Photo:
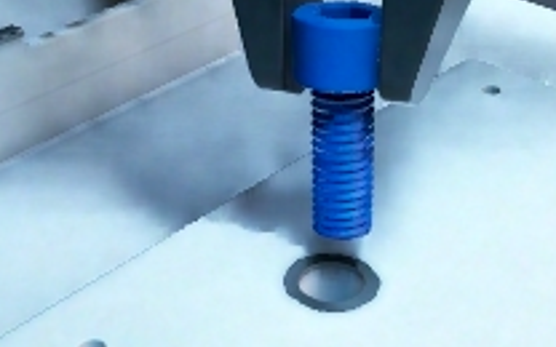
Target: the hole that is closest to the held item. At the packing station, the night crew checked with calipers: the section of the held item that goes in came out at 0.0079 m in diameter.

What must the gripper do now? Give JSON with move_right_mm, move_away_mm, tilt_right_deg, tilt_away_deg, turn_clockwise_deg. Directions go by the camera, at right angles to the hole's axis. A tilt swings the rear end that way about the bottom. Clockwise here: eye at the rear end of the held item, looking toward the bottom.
{"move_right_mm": -1.2, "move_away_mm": -4.5, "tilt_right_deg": 1, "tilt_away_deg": -9, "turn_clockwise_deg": 0}
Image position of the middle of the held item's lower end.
(342, 229)
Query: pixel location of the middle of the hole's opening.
(331, 281)
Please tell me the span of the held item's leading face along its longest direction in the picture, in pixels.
60 px
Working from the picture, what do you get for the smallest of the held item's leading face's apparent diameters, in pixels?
25 px
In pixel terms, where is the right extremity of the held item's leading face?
(372, 229)
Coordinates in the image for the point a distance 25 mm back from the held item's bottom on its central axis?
(343, 36)
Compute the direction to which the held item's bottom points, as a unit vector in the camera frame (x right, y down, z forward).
[-0.04, 0.85, 0.53]
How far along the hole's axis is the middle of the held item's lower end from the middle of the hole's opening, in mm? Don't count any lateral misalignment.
5.3 mm
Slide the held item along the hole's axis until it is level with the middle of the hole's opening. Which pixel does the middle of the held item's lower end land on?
(341, 262)
